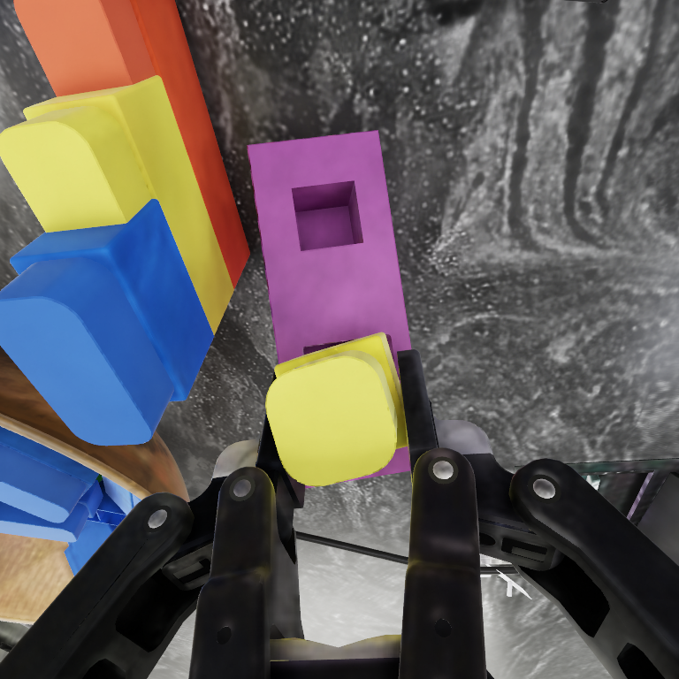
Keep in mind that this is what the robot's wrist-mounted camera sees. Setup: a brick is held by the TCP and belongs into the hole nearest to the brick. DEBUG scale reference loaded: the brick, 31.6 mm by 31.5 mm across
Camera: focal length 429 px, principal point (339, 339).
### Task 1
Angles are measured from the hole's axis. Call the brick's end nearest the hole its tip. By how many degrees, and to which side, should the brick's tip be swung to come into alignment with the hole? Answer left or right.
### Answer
11.5 degrees, left

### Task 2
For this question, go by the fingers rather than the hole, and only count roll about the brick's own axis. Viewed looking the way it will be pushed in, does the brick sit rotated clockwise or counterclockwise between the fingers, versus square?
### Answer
counterclockwise

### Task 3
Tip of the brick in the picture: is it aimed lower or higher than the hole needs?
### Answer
higher

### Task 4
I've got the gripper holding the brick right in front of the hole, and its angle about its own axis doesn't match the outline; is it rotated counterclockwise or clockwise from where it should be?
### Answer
It's rotated 8.2° counterclockwise from where it should be.

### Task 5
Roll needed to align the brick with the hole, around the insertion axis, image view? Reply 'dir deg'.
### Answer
cw 8.2

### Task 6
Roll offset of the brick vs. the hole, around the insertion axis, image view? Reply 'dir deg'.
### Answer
ccw 8.2
